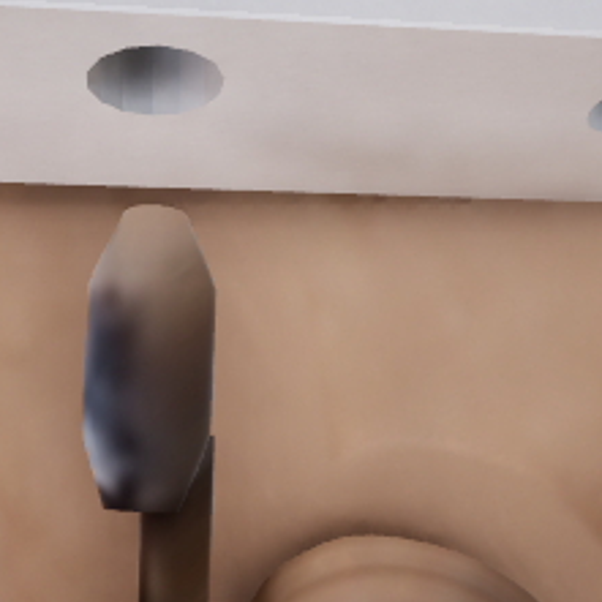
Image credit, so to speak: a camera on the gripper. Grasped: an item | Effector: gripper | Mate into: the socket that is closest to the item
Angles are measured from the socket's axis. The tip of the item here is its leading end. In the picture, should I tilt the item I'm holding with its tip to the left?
Yes

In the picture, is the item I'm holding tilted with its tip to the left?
No

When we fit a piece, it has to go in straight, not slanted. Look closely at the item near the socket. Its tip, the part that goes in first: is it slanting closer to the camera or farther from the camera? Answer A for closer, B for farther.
A

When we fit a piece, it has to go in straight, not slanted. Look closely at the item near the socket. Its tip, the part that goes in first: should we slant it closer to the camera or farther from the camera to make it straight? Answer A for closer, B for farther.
B

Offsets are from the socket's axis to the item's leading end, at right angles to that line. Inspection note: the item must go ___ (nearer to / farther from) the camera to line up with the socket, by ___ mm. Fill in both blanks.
Nearer to, 3.7 mm
